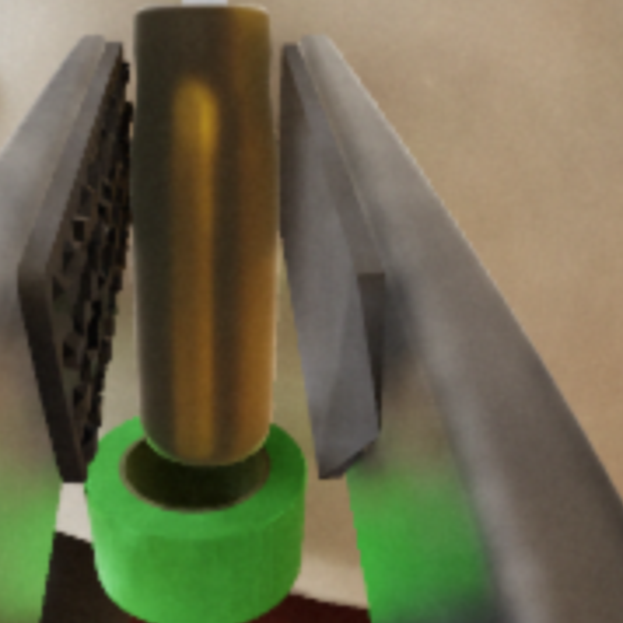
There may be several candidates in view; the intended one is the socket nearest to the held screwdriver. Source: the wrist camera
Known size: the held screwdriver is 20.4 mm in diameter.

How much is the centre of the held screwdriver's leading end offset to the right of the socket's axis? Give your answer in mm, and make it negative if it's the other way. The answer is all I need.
2
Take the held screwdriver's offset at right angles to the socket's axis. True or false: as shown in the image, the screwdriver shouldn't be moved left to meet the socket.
False
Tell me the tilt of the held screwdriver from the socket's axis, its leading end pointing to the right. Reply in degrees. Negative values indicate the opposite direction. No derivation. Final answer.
-1
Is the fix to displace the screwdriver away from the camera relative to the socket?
No
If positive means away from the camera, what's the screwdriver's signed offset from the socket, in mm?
+4 mm
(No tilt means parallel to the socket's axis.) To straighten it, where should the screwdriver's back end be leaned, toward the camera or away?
It should be leaned toward the camera.
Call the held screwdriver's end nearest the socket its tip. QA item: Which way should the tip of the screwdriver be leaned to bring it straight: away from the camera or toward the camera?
The tip should be leaned 2° away from the camera.
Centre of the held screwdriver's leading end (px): (205, 441)
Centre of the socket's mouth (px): (194, 464)
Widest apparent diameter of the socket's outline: 140 px
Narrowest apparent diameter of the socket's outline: 83 px
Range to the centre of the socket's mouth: 10.5 cm
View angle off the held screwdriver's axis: 55 degrees
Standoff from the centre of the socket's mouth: 1 mm
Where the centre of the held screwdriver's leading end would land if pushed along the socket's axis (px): (206, 448)
